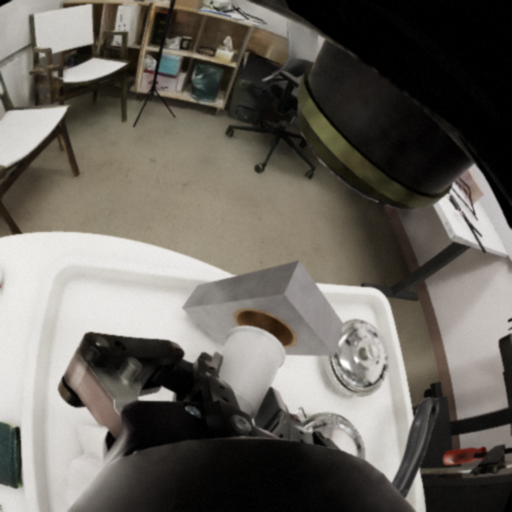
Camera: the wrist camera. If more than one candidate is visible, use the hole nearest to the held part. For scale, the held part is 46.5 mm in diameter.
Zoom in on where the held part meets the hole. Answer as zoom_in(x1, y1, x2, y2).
zoom_in(190, 300, 330, 440)
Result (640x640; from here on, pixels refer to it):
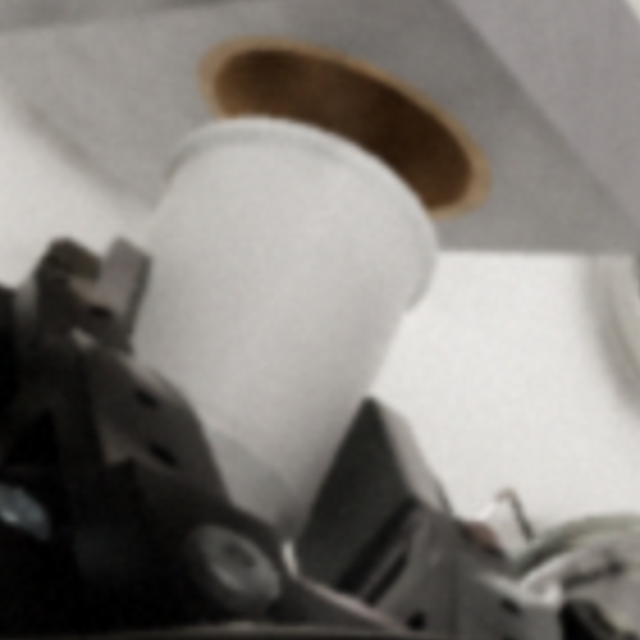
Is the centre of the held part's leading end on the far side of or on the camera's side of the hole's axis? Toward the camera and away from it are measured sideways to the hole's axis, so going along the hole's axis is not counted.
Camera's side
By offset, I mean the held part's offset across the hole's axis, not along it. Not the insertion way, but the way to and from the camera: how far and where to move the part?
2.9 mm farther from the camera
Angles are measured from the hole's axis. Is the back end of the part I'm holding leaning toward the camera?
Yes.
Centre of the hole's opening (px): x=340, y=136
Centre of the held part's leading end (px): x=299, y=224
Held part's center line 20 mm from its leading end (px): x=253, y=314
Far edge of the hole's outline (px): x=316, y=185
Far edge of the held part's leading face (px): x=262, y=297
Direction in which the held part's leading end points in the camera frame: [0.34, -0.44, 0.83]
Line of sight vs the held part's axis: 51°
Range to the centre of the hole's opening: 21.0 cm
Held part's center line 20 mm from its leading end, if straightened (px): x=246, y=329
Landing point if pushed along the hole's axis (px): x=344, y=130
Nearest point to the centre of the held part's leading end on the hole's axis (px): x=294, y=229
